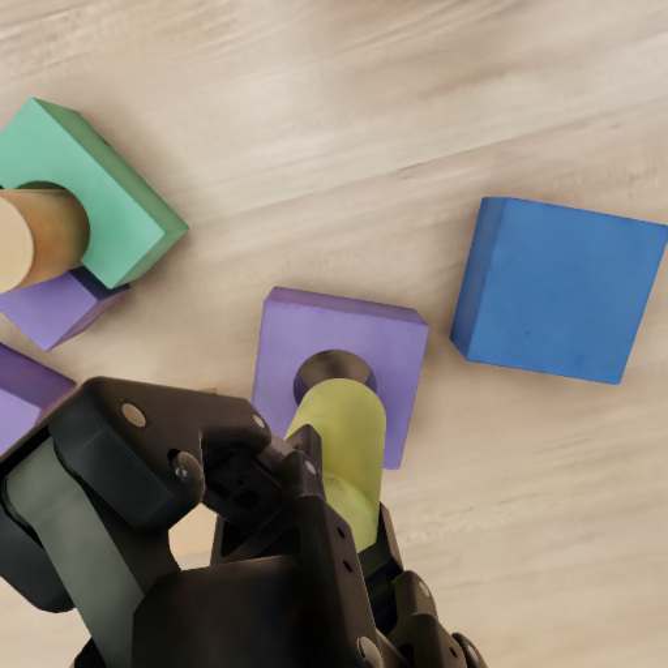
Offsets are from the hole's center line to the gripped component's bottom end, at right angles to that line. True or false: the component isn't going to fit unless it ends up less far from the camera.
True

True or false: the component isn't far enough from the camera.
False

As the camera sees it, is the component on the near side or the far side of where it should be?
the far side

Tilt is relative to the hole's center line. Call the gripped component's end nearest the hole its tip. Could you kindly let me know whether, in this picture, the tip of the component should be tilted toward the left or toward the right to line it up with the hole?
The tip should be tilted toward the left.

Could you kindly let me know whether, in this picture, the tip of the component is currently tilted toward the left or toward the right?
The tip is tilted toward the right.

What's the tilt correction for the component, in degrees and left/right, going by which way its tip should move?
7° left

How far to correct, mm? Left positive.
3 mm

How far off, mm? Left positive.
-3 mm

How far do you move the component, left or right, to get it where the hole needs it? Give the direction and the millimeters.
3 mm left
